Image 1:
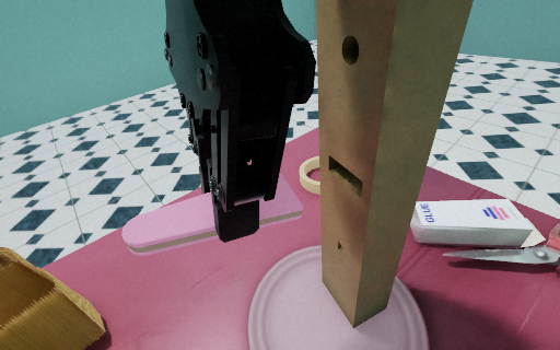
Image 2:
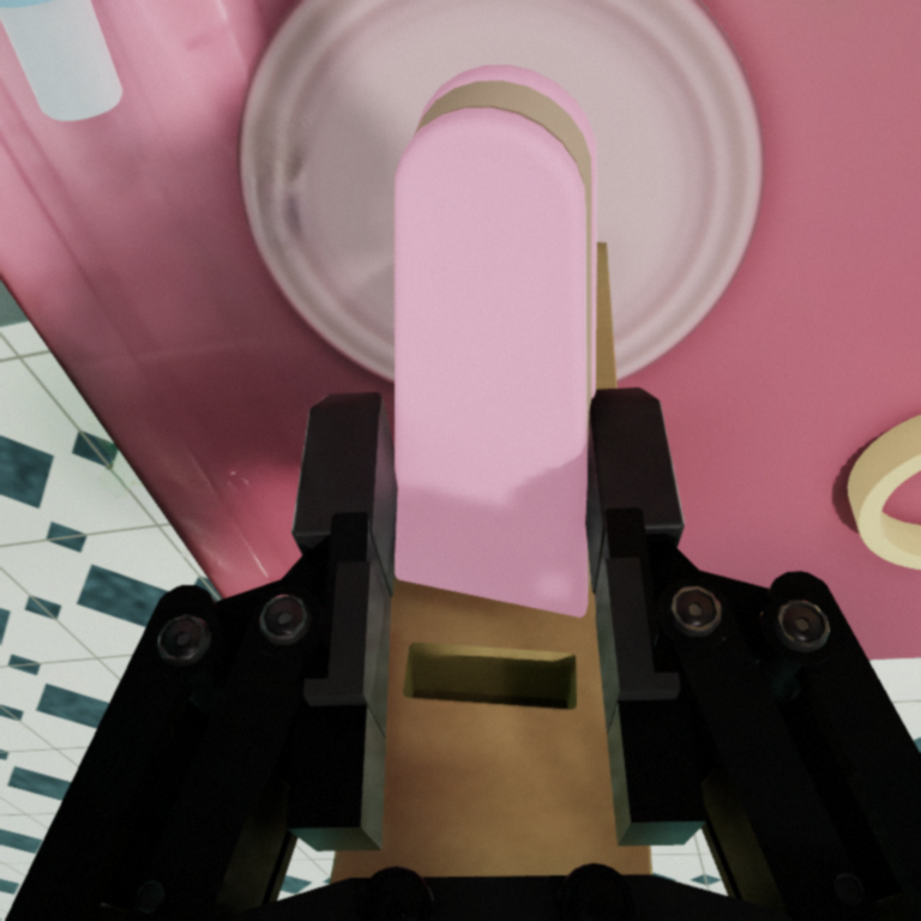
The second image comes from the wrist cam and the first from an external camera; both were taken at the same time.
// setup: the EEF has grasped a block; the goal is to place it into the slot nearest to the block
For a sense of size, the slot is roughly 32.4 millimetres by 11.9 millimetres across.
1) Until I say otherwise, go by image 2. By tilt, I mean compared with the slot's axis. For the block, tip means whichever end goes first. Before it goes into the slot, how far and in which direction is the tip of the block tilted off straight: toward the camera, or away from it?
8.1° away from the camera
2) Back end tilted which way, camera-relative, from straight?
Toward the camera.
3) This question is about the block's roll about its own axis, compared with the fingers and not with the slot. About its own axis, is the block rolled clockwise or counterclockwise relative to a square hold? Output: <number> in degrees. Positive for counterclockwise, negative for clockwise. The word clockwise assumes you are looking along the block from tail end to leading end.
-14.1
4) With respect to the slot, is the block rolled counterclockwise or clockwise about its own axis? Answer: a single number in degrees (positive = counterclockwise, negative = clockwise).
-9.3
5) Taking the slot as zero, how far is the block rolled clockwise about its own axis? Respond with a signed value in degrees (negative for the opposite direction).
9.3
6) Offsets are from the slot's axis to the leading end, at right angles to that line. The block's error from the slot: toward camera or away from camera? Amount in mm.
Toward camera, 3.2 mm.
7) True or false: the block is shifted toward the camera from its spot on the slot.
True
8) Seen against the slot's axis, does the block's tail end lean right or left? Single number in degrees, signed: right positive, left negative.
-0.5
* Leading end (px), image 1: (289, 192)
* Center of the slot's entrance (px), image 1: (344, 175)
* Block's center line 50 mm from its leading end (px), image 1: (196, 218)
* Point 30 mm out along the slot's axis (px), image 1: (299, 193)
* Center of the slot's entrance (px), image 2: (490, 674)
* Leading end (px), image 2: (494, 574)
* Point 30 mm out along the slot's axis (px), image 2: (495, 580)
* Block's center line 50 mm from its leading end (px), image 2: (500, 353)
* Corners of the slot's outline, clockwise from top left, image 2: (410, 641), (576, 653), (576, 709), (402, 697)
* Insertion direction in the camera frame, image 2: [0.00, 0.70, 0.71]
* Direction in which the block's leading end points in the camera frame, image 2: [0.02, 0.59, 0.81]
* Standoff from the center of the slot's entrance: 35.9 mm
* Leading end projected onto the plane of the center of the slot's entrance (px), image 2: (489, 689)
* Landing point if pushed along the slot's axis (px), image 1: (344, 171)
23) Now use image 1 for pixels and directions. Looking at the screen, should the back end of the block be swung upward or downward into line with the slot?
downward
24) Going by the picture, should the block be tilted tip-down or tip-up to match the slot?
tip-up
